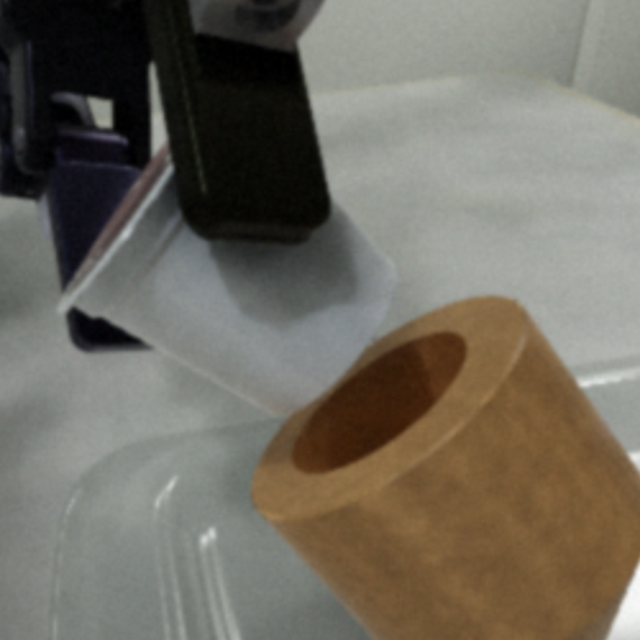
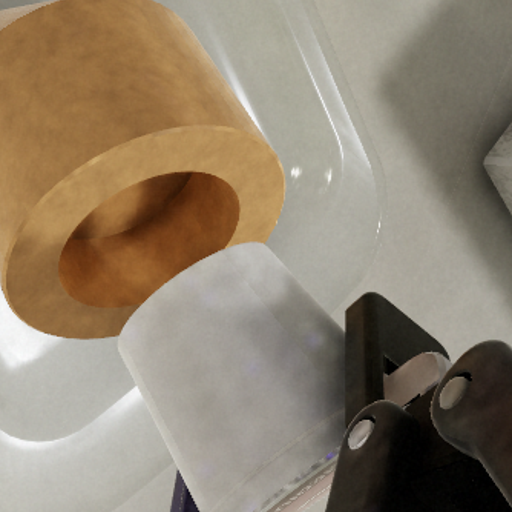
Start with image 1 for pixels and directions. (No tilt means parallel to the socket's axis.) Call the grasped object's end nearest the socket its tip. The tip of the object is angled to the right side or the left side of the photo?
It is angled to the right side.
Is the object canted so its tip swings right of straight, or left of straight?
Right
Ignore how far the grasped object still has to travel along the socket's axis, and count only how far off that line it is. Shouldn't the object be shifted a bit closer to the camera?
No
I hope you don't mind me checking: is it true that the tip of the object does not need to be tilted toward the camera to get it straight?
No
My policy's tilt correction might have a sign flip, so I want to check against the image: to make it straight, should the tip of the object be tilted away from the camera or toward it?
The tip should be tilted toward the camera.
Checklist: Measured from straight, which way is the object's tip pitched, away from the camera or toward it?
The tip is pitched 8° away from the camera.
